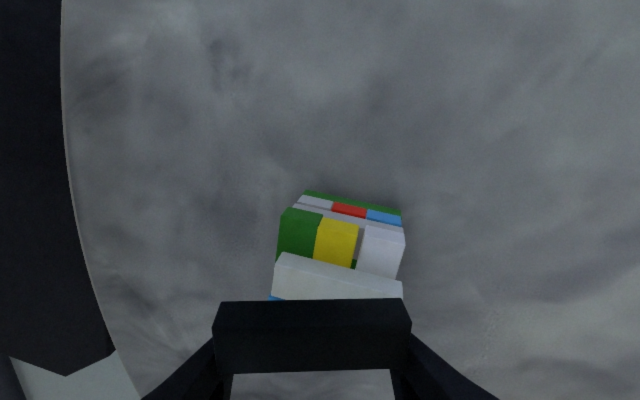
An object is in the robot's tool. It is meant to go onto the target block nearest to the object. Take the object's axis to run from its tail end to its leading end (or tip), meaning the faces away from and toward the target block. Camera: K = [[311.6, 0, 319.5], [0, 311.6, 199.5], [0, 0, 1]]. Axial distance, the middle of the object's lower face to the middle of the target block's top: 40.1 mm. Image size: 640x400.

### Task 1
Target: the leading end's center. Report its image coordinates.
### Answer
(312, 321)
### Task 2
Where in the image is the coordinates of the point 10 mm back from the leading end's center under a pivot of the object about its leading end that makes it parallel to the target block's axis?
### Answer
(304, 348)
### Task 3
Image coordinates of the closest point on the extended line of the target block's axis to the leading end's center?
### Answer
(313, 315)
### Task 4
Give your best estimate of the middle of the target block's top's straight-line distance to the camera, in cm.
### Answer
12.8 cm
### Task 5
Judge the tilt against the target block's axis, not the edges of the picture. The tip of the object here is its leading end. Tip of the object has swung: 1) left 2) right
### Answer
1
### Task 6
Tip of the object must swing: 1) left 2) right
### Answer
2
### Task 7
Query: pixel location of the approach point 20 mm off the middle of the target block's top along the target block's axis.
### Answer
(325, 275)
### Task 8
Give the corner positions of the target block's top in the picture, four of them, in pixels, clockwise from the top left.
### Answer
(317, 225), (358, 235), (350, 268), (311, 259)
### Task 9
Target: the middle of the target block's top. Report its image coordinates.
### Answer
(334, 247)
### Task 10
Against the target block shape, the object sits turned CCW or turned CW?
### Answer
CCW
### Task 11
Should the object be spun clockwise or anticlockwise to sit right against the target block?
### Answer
clockwise
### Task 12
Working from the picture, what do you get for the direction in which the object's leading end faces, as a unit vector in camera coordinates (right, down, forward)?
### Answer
[-0.05, -0.36, 0.93]
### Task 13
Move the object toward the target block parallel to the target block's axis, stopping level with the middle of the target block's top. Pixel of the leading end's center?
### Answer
(333, 252)
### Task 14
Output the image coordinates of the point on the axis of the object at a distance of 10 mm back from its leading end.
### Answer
(313, 349)
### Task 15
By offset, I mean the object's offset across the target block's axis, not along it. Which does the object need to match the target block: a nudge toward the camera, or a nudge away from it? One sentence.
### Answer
It needs a nudge toward the camera.
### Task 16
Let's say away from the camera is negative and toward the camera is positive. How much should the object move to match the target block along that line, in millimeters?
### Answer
+2 mm
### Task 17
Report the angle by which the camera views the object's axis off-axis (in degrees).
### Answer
42
